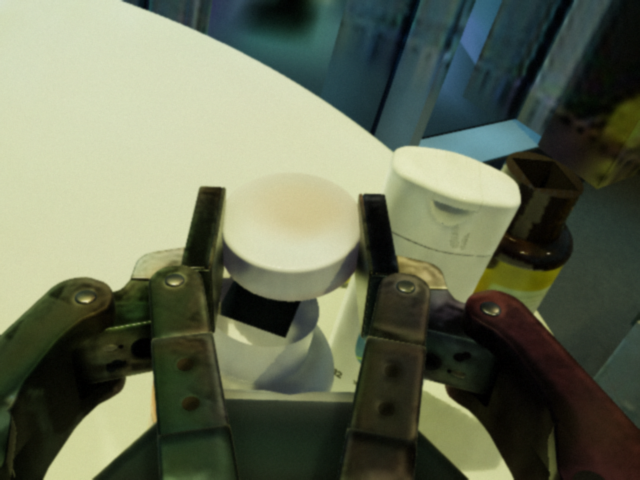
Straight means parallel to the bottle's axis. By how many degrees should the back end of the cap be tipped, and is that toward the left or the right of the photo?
9.7°, toward the right.
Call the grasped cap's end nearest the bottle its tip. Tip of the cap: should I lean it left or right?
Left.
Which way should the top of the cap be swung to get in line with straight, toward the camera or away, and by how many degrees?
Away from the camera, 8.2°
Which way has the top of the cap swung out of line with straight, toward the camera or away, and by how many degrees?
Toward the camera, 8.2°
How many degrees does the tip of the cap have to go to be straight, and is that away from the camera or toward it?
8.2°, toward the camera
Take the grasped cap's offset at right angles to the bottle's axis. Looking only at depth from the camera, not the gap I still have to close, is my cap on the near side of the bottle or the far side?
It's on the far side.
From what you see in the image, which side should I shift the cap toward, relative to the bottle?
The left
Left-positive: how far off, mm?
-4 mm
